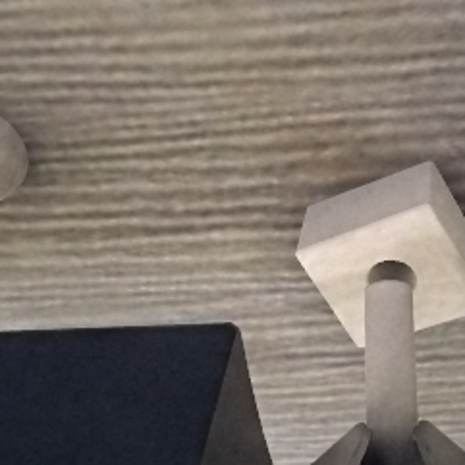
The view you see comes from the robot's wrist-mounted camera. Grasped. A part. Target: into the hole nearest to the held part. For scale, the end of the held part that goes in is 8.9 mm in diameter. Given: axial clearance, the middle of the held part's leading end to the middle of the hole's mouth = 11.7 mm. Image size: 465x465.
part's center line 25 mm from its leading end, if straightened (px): (376, 401)
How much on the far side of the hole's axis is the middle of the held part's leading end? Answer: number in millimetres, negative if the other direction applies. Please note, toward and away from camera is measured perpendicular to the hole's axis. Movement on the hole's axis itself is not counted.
-9
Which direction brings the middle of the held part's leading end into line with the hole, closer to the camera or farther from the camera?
farther
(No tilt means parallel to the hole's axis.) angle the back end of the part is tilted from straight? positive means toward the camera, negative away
-26°
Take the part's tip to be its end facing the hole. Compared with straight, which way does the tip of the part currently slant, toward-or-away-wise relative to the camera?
Toward the camera
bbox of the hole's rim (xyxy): [367, 262, 416, 299]
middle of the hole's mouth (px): (392, 281)
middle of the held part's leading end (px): (388, 287)
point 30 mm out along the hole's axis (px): (379, 407)
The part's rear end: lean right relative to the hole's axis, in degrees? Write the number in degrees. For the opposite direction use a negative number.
7
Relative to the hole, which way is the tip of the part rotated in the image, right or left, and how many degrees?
Left, 7 degrees
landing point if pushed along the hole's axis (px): (392, 244)
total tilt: 27 degrees
